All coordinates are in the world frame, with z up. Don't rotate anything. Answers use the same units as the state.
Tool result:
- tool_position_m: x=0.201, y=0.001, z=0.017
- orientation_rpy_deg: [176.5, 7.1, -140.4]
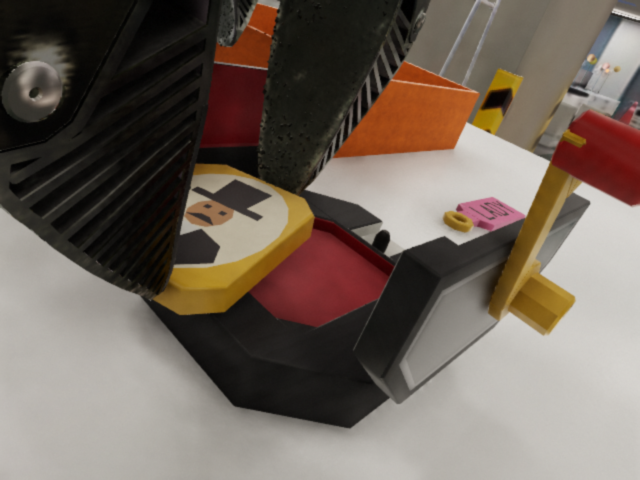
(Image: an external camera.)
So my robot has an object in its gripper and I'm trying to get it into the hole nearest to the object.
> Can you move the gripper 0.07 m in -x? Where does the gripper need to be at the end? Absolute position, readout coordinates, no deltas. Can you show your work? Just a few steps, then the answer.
Now at x=0.201, y=0.001, z=0.017
Move by x=-0.070, y=0.000, z=0.000
x: 0.201 - 0.070 = 0.131
y: 0.001 + 0.000 = 0.001
z: 0.017 + 0.000 = 0.017
Answer: x=0.131, y=0.001, z=0.017
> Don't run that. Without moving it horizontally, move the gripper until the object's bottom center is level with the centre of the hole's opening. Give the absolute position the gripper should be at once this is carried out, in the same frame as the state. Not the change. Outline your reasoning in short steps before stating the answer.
Now at x=0.201, y=0.001, z=0.017
Move by x=0.000, y=0.000, z=-0.004
x: 0.201 + 0.000 = 0.201
y: 0.001 + 0.000 = 0.001
z: 0.017 - 0.004 = 0.013
Answer: x=0.201, y=0.001, z=0.013
